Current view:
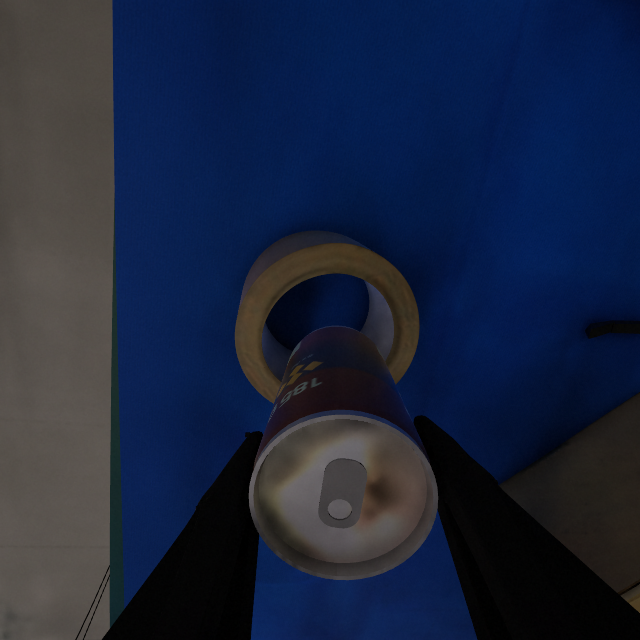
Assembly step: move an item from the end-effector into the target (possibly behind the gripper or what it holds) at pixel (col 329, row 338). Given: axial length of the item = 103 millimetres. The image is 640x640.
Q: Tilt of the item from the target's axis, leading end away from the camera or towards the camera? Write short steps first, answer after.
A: If it were straight, the item would be seen about 31° from end-on
It's seen about 20° from end-on
Its rear end leans 31 - 20 = 11° towards the camera, so its leading end points away from the camera
Answer: away

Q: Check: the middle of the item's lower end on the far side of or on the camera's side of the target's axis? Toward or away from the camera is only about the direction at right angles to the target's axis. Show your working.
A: Leading end at x=336, y=370, target at x=329, y=338
Gap along the axis ≈ 16.4 mm
Pushed straight in, it lands at x=331, y=356
Its miss has a component of 17.9 px away from the camera
Scale that way ≈ 1.54 px/mm
Offset = 17.9 / 1.54 = 11.6 mm
Answer: far side

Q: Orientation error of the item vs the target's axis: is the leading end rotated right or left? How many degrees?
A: right, 6 degrees
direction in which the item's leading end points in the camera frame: [0.03, -0.21, 0.98]
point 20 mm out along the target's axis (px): x=335, y=353
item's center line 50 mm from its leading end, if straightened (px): x=357, y=428
